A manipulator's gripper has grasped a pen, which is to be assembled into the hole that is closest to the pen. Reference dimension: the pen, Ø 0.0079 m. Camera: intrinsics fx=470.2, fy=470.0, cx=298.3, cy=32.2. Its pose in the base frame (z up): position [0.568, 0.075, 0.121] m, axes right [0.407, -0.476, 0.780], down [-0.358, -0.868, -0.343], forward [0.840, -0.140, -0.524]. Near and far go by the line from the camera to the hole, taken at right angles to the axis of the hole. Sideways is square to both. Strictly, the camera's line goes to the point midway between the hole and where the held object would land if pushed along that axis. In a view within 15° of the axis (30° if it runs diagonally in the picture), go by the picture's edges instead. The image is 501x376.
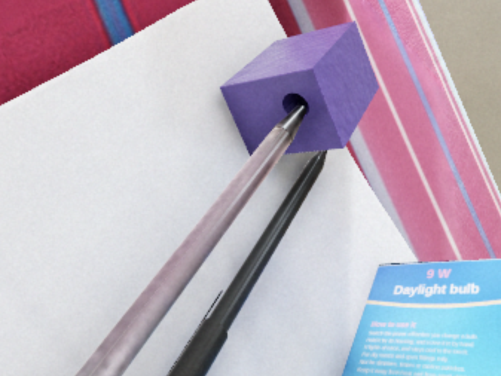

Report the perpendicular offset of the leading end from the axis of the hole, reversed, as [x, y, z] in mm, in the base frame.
[0.0, 1.4, -2.9]
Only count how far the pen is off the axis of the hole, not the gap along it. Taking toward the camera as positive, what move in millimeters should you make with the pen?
-2.0 mm
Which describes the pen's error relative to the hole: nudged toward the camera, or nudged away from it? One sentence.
It's nudged toward the camera.
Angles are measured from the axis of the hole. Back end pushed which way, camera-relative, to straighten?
Toward the camera.
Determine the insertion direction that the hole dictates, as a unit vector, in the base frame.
[1.00, 0.00, 0.00]
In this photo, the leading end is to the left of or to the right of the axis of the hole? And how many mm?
Right, 2.6 mm
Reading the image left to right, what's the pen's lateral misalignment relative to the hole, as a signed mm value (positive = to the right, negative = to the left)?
+2.6 mm
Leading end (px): [302, 108]
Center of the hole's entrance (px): [295, 106]
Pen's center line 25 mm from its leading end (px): [269, 151]
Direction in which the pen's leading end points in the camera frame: [0.42, -0.41, 0.81]
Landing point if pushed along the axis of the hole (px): [303, 107]
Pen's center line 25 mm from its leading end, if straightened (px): [270, 147]
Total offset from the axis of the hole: 3.3 mm
